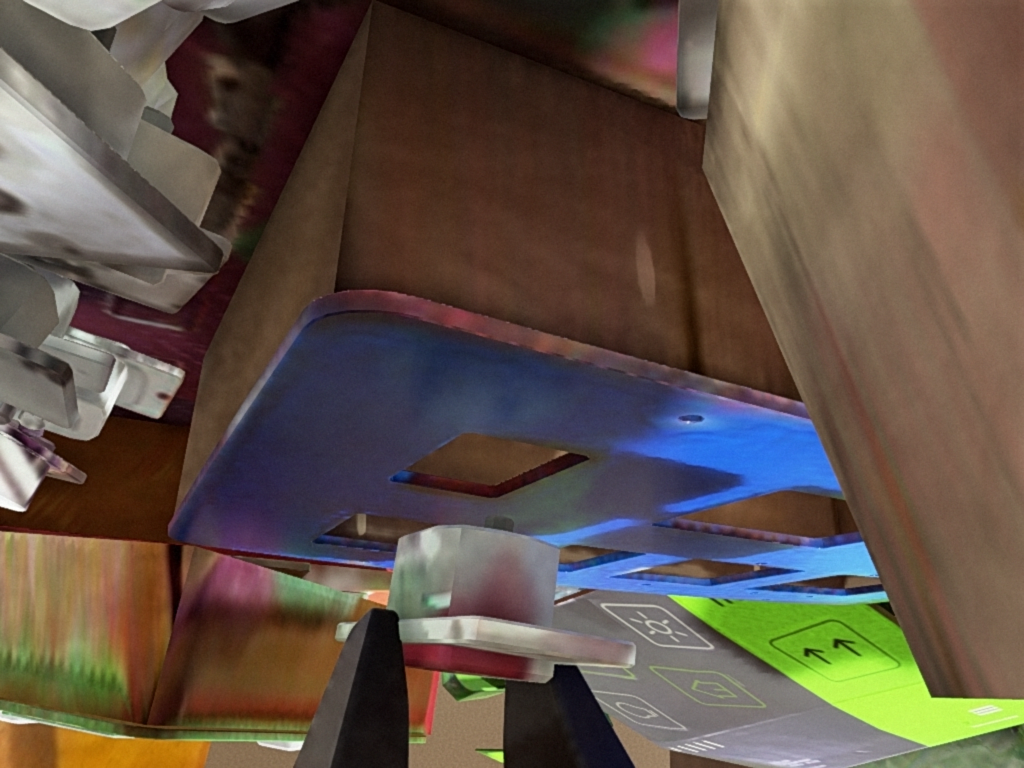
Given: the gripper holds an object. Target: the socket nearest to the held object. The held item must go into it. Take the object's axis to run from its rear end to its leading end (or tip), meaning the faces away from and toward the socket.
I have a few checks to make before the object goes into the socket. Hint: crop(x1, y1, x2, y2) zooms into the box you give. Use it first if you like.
crop(370, 370, 710, 710)
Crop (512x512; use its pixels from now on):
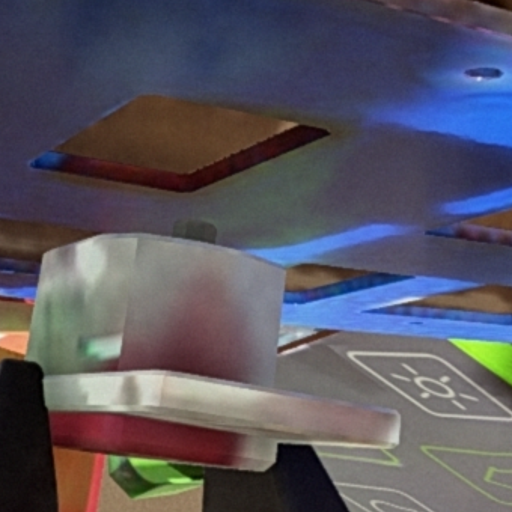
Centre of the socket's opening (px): (168,148)
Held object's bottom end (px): (164,231)
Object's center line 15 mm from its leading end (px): (144,383)
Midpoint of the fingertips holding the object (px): (153,389)
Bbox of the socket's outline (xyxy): [24, 92, 335, 190]
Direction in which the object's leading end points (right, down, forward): [0.12, -0.93, 0.36]
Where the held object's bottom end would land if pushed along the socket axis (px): (169,152)
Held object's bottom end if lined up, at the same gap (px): (163,228)

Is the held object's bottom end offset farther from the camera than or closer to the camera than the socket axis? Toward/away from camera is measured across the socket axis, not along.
Farther

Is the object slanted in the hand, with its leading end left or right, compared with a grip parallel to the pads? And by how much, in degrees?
1.3° right

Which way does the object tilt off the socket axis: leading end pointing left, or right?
Right

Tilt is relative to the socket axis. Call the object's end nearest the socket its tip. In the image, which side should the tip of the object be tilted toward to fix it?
Left
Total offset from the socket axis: 2 mm
